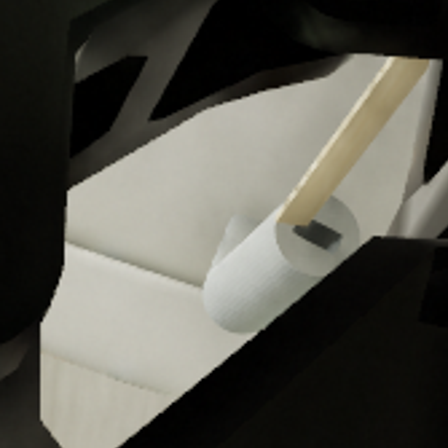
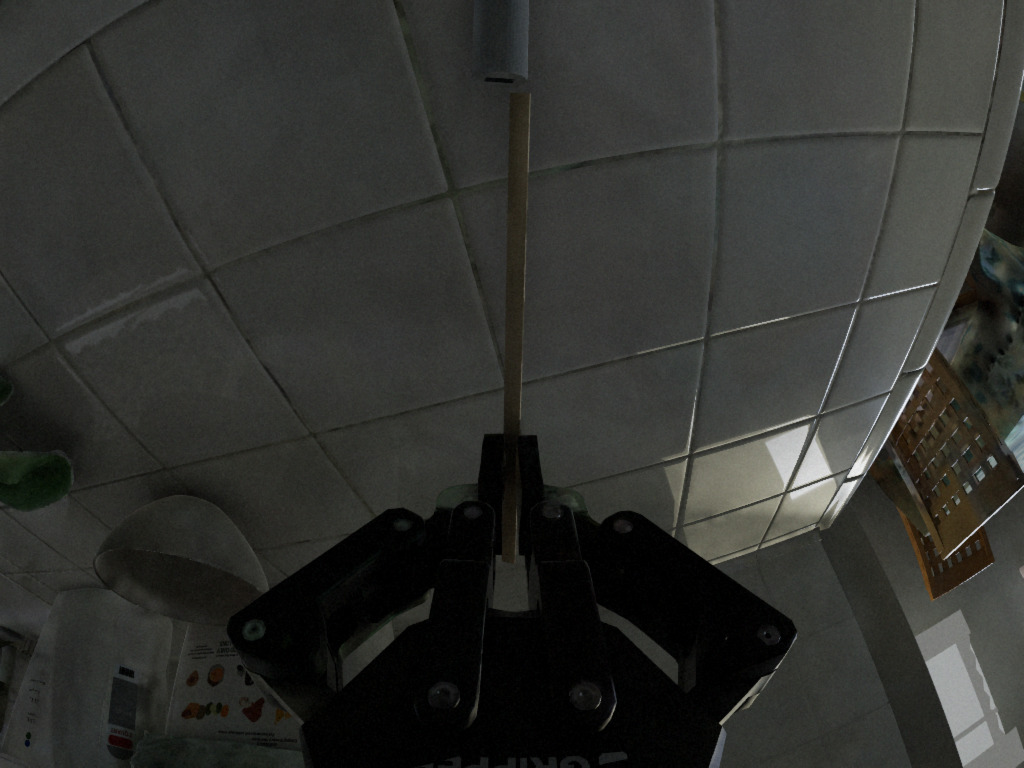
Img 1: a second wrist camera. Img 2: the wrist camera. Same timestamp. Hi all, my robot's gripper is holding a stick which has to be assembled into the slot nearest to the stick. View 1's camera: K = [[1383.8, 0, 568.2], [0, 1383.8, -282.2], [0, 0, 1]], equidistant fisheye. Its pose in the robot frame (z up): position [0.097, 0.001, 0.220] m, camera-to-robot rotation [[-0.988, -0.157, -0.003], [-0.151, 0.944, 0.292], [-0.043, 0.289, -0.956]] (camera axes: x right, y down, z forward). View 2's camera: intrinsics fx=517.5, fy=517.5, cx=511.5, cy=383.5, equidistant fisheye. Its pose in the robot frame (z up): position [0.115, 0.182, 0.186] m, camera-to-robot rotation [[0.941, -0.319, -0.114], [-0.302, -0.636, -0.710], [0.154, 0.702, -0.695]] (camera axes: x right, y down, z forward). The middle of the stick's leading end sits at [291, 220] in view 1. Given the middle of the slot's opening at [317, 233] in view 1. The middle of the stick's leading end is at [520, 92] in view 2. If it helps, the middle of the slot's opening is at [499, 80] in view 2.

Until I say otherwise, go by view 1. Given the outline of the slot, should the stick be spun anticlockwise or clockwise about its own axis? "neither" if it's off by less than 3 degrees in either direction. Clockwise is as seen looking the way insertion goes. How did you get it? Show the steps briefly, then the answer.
Across its leading end, its midline runs from [275, 218] to [307, 222]
Matched to the slot, that would run from [276, 212] to [306, 228]
So it's rolled about 25° anticlockwise
Answer: clockwise
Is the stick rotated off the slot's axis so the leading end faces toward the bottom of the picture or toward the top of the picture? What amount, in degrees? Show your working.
Leading end at [291, 220]
30 mm back along its center line: [360, 127]
If it were straight, that would be at [352, 165]
The difference has a component of 41.1 px toward the top of the picture
At about 6.49 px/mm, that's 41.1 / 6.49 = 6.3 mm
Its rear end leans asin(6.3 / 30) = 12° that way, so its leading end points toward the bottom of the picture
Answer: 12 degrees down
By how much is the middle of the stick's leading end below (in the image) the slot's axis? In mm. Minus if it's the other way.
-0.2
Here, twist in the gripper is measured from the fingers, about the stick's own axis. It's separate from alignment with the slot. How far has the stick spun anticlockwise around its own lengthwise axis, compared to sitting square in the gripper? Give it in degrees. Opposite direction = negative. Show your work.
Across its leading end, its midline runs from [275, 218] to [307, 222]
Square in the fingers, that would run from [275, 214] to [307, 226]
So it's rolled about 15° anticlockwise
Answer: 15
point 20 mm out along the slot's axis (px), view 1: [358, 200]
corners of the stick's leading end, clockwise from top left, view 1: [274, 215], [307, 218], [308, 226], [275, 222]
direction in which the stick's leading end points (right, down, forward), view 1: [-0.47, 0.70, 0.53]
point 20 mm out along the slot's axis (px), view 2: [497, 150]
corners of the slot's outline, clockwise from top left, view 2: [485, 77], [515, 79], [512, 83], [483, 81]
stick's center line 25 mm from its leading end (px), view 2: [518, 182]
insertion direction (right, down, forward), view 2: [0.02, -0.96, -0.27]
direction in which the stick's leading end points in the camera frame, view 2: [0.02, -0.88, -0.47]
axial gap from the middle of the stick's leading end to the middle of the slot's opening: 3.8 mm
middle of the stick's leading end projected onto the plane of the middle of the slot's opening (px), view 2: [520, 79]
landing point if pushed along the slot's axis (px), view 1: [284, 226]
